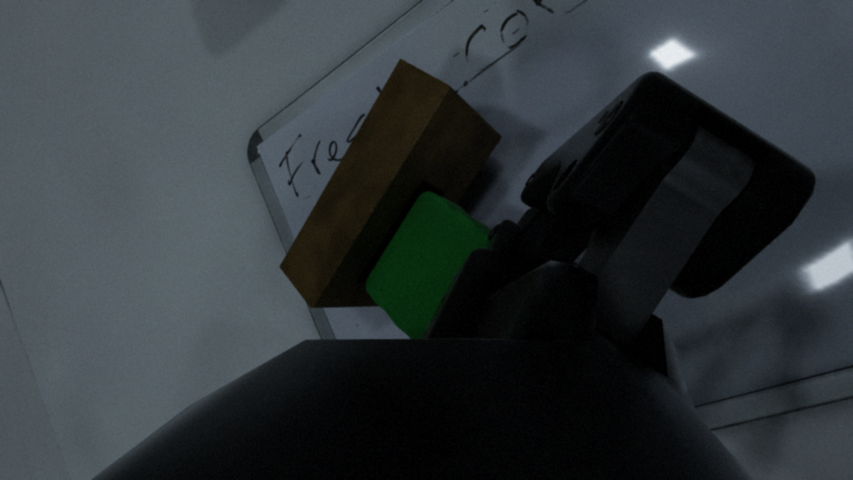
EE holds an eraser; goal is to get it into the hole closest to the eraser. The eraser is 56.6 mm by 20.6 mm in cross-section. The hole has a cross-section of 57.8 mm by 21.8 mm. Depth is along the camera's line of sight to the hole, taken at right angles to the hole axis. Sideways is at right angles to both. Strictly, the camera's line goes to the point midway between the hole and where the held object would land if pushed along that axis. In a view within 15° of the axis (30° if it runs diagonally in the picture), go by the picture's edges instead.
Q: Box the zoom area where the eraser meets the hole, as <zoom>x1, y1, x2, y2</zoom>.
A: <zoom>290, 100, 510, 320</zoom>
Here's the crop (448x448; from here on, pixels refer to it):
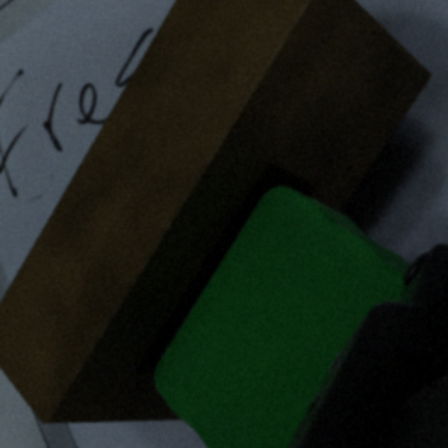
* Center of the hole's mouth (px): (227,277)
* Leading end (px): (234,287)
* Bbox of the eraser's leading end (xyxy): [149, 183, 317, 377]
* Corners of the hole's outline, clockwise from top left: (268,162), (318,185), (192,374), (134,371)
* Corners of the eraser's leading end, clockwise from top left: (267,183), (317,206), (206,377), (149,371)
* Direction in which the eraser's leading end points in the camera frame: [-0.63, -0.55, 0.55]
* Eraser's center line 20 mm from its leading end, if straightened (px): (291,340)
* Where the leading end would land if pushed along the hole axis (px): (225,280)

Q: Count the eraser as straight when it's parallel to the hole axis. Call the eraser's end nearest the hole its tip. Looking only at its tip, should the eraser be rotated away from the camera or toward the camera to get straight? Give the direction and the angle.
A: Toward the camera, 4°

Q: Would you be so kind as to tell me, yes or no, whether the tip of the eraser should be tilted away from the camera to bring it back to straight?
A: No

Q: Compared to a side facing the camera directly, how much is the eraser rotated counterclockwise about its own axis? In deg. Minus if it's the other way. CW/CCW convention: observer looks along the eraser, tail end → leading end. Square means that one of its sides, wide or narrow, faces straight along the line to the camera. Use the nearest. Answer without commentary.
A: 17

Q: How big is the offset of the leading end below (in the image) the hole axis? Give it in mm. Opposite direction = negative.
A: 0.6
